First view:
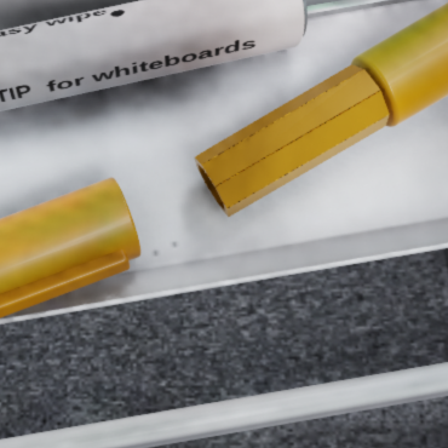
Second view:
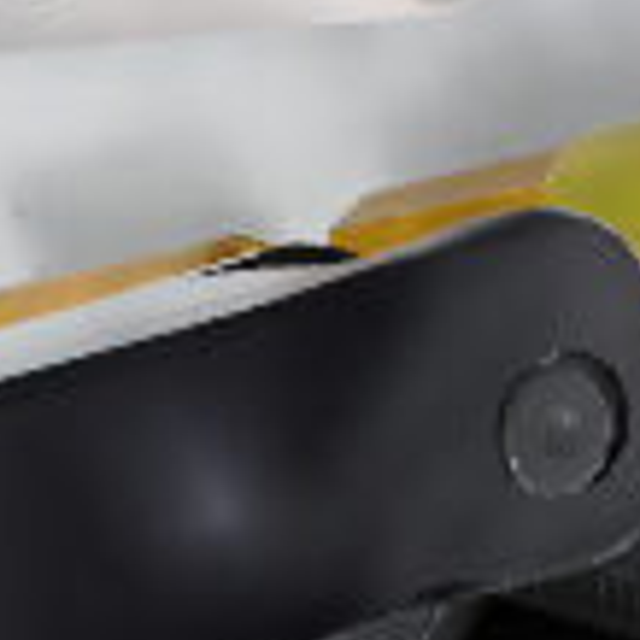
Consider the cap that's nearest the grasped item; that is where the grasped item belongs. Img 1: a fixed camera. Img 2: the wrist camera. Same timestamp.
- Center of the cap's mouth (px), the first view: [126, 216]
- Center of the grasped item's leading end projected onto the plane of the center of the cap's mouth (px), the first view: [125, 217]
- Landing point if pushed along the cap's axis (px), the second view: [259, 290]
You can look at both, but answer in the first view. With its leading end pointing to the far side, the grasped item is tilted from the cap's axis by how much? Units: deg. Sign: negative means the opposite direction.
8
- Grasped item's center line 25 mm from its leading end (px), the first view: [321, 122]
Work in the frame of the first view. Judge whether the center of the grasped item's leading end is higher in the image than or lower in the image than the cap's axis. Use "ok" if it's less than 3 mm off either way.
ok
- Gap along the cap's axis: 18.3 mm
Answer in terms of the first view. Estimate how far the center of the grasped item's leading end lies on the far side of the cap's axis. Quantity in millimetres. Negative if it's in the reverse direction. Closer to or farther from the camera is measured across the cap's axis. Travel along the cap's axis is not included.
3.4
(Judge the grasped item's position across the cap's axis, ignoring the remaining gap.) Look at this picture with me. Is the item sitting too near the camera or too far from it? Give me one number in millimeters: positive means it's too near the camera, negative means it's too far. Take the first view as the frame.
-3.4 mm
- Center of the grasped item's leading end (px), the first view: [211, 187]
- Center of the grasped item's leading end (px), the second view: [390, 267]
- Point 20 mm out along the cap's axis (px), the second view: [391, 298]
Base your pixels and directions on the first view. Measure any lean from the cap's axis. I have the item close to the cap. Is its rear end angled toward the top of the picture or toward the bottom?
Top
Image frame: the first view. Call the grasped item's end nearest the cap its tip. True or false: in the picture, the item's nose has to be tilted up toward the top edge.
True
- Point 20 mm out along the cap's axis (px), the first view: [223, 182]
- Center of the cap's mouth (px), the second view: [247, 321]
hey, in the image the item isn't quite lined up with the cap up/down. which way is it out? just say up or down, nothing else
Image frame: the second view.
up
